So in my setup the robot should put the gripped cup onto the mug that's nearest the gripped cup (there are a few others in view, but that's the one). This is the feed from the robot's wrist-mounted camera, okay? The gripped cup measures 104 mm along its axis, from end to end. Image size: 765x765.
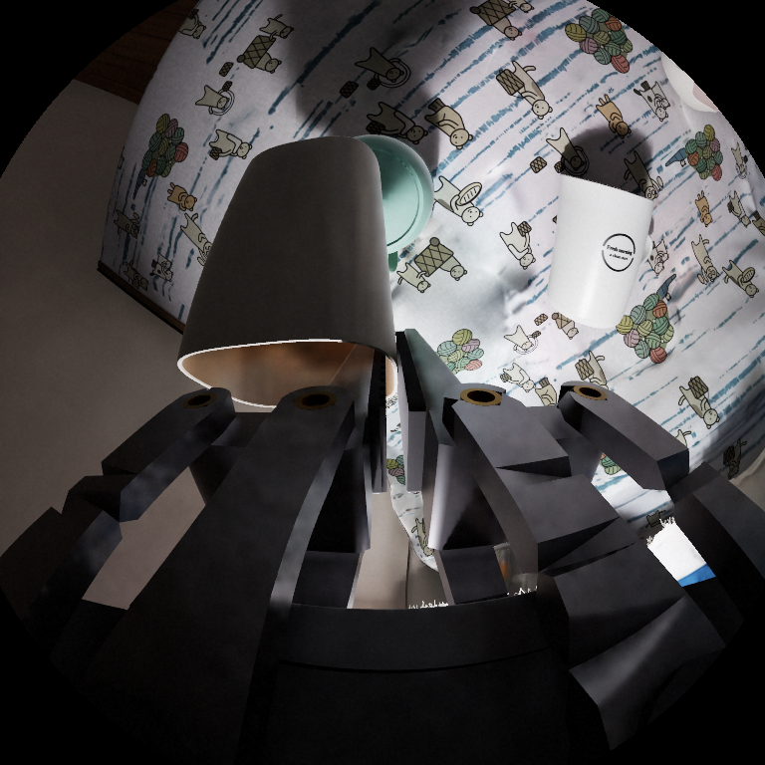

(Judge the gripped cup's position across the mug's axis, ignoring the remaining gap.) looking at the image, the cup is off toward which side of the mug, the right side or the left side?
the left side

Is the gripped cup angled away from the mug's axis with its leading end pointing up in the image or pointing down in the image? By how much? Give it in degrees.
30.8 degrees up

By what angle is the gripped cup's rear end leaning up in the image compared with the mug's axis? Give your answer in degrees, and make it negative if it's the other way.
-30.8

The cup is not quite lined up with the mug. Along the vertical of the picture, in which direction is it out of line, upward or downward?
Upward

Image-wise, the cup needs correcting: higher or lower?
Lower
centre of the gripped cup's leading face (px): [316, 190]
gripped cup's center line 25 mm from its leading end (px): [311, 221]
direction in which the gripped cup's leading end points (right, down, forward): [-0.04, -0.96, 0.29]

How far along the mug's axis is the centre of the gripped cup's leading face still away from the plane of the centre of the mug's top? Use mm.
Hard to tell when looking along the axis: probably 7 to 26 mm. A look from the side would settle it.
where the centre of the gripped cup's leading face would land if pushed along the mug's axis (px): [328, 186]
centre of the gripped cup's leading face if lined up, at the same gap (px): [360, 204]
